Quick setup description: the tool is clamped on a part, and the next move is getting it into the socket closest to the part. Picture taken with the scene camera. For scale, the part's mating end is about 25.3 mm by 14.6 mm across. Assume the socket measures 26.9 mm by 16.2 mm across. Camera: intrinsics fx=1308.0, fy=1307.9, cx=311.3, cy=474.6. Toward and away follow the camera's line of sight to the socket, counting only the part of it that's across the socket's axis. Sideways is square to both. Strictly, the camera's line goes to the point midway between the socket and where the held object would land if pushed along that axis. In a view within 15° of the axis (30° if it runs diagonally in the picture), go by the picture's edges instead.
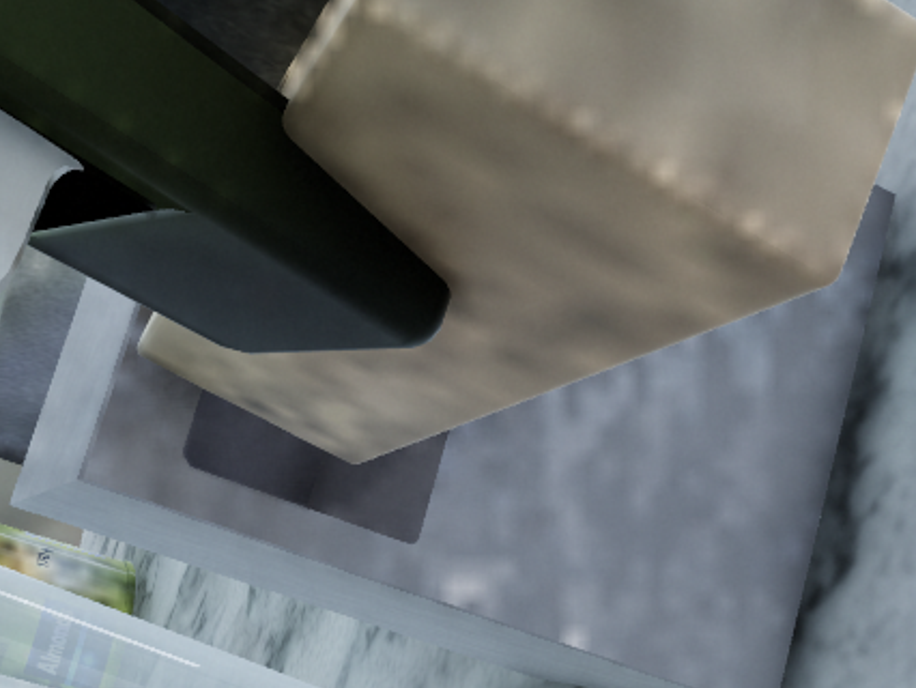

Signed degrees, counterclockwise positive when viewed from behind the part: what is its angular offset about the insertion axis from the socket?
-8

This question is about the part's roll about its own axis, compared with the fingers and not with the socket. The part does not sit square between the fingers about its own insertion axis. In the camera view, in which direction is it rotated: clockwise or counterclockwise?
Clockwise

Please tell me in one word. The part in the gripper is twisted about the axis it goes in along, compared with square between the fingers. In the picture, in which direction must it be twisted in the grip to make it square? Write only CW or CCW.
CCW

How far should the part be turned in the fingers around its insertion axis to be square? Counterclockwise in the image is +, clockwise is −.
7°

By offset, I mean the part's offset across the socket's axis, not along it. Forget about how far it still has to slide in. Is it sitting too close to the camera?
Yes

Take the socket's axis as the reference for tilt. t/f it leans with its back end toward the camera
true

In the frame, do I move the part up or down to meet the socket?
down

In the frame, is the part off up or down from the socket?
up

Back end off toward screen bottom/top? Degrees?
Toward screen top, 3°
